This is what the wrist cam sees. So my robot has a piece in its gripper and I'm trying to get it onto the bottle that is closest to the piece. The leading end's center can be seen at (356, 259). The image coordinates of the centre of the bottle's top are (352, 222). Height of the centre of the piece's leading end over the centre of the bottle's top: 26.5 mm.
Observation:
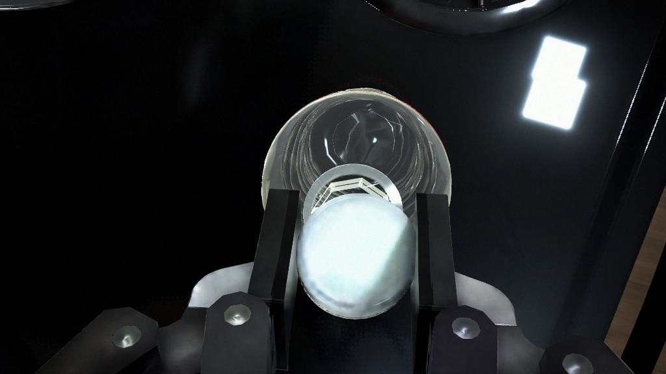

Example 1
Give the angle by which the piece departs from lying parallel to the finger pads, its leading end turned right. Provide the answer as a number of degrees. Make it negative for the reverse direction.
+1

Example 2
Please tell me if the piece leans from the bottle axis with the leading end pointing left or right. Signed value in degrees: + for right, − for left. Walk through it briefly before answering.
Leading end at (356, 259)
10 mm back along its center line: (356, 251)
If it were straight, that would be at (354, 272)
The difference has a component of 1.4 px right
At about 4.49 px/mm, that's 1.4 / 4.49 = 0.3 mm
Its tail end leans asin(0.3 / 10) = 2° that way, so its leading end points left
Final answer: -2

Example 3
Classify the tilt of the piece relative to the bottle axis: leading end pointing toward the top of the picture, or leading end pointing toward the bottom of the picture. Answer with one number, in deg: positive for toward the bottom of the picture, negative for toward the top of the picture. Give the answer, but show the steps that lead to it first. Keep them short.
Leading end at (356, 259)
10 mm back along its center line: (356, 251)
If it were straight, that would be at (354, 272)
The difference has a component of 19.1 px toward the top of the picture
At about 4.33 px/mm, that's 19.1 / 4.33 = 4.4 mm
Its tail end leans asin(4.4 / 10) = 26° that way, so its leading end points toward the bottom of the picture
Final answer: +26

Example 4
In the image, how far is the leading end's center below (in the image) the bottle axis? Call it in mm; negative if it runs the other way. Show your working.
Leading end at (356, 259), bottle at (352, 222)
Gap along the axis ≈ 26.5 mm
Pushed straight on, it lands at (360, 233)
Its miss has a component of 10.1 px toward the bottom of the picture
Scale that way ≈ 3.54 px/mm
Offset = 10.1 / 3.54 = 2.9 mm
Final answer: +2.9

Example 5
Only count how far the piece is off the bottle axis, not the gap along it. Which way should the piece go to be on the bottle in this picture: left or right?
left

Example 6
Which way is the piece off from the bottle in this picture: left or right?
right

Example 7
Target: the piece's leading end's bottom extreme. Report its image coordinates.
(356, 320)

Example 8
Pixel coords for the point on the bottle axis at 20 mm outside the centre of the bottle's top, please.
(348, 240)

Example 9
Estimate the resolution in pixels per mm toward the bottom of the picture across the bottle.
3.6

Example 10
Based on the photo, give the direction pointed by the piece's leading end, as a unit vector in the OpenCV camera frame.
[0.03, 0.28, 0.96]

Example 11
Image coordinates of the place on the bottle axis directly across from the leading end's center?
(347, 247)
